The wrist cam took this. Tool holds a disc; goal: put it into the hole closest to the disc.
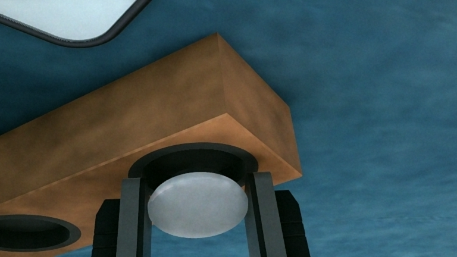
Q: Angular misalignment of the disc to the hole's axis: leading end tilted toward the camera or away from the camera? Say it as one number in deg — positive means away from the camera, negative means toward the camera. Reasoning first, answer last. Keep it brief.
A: If it were straight, the disc would be seen about 66° from end-on
It's seen about 53° from end-on
Its back end leans 66 - 53 = 13° toward the camera, so its leading end points away from the camera
Answer: 13
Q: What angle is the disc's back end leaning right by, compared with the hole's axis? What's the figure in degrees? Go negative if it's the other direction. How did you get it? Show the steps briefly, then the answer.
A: Leading end at [197, 187]
10 mm back along its center line: [198, 215]
If it were straight, that would be at [199, 218]
The difference has a component of 0.7 px left
At about 3.44 px/mm, that's 0.7 / 3.44 = 0.2 mm
Its back end leans asin(0.2 / 10) = 1° that way, so its leading end points right
Answer: -1
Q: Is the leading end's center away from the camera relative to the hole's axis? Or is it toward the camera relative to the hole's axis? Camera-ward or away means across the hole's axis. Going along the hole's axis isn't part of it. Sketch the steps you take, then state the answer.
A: Leading end at [197, 187], hole at [194, 174]
Gap along the axis ≈ 5.3 mm
Pushed straight in, it lands at [195, 171]
Its miss has a component of 2.3 px toward the camera
Scale that way ≈ 1.4 px/mm
Offset = 2.3 / 1.4 = 1.6 mm
Answer: toward
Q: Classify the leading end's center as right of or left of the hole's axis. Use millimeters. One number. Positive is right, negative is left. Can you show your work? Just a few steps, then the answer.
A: Leading end at [197, 187], hole at [194, 174]
Gap along the axis ≈ 5.3 mm
Pushed straight in, it lands at [195, 171]
Its miss has a component of 2.0 px right
Scale that way ≈ 3.23 px/mm
Offset = 2.0 / 3.23 = 0.6 mm
Answer: 0.6
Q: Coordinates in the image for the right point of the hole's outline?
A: [246, 169]
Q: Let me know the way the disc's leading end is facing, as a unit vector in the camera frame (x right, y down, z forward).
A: [-0.09, -0.72, 0.69]
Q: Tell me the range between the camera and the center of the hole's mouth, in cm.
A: 15.9 cm
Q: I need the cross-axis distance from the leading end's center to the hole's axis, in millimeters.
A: 1.7 mm
